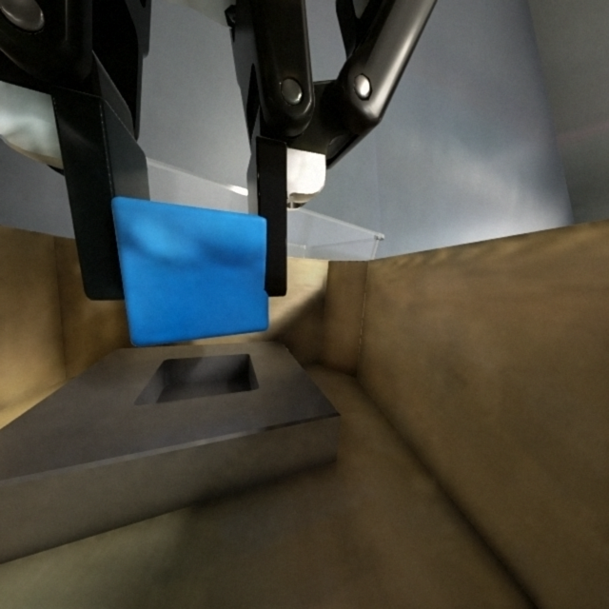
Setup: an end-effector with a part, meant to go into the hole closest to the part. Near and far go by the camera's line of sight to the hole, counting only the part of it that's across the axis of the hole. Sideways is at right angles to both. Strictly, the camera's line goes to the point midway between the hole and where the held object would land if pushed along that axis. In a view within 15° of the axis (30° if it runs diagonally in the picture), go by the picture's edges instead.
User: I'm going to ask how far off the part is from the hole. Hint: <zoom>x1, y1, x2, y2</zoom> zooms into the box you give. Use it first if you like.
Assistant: <zoom>0, 180, 360, 540</zoom>
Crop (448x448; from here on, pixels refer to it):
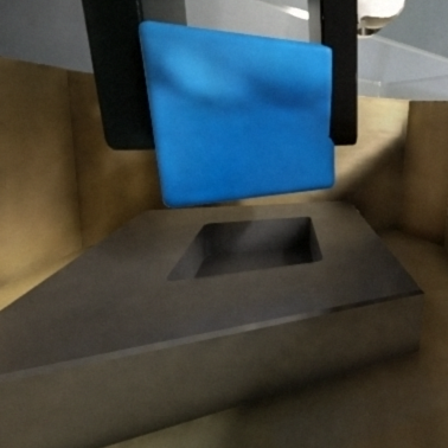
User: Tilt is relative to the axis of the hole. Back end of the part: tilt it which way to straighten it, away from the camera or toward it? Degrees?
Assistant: Away from the camera, 2°
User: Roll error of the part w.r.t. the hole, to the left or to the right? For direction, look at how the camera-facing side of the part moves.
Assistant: right
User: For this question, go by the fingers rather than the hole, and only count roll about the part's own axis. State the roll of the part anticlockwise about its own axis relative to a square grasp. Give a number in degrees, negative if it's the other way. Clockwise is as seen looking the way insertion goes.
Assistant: 6
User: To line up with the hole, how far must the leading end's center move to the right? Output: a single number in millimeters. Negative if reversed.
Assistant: 0
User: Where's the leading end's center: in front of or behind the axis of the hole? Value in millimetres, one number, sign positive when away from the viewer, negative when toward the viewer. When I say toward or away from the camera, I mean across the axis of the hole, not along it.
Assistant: -5
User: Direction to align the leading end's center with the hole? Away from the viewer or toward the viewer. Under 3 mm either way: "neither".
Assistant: away
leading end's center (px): x=258, y=179
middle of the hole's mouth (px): x=257, y=240
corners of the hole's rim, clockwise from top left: x=204, y=223, x=310, y=216, x=323, y=260, x=163, y=282
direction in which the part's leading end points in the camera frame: [-0.03, 0.98, 0.19]
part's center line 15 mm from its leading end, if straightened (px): x=259, y=115
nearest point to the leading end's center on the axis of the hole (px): x=258, y=174
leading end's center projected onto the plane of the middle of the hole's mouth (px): x=258, y=249
